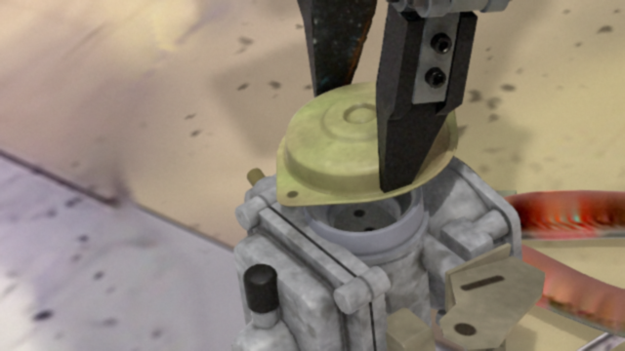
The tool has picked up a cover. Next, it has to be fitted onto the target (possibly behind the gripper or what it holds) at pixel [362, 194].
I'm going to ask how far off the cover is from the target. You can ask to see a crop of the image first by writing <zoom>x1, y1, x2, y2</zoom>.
<zoom>220, 0, 530, 310</zoom>
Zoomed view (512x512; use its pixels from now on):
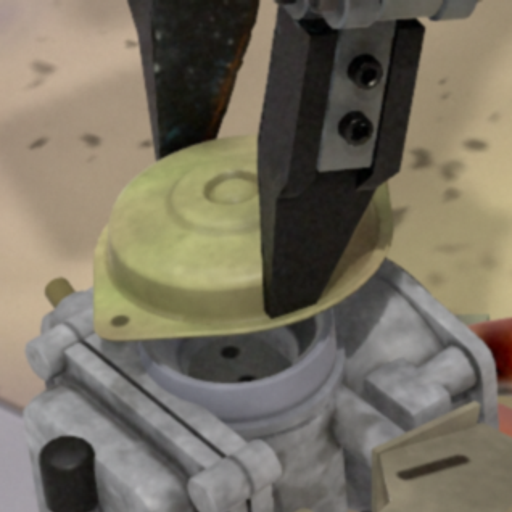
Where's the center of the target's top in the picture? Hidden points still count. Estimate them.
(235, 321)
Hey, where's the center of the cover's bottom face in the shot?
(243, 244)
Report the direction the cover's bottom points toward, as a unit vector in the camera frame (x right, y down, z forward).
[0.16, 0.80, 0.58]
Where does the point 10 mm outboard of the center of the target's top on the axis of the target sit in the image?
(230, 277)
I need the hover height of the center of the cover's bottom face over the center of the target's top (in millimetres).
9.5 mm
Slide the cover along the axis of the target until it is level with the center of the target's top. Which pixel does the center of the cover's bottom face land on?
(247, 285)
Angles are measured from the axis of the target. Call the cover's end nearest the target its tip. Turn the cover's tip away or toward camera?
away
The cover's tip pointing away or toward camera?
toward
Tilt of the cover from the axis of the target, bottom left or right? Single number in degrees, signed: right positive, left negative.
4
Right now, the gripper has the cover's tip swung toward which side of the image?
Right
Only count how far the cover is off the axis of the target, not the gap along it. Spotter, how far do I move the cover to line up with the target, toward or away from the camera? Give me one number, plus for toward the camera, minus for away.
+9.3 mm
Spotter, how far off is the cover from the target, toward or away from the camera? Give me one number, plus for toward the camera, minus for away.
-9.3 mm
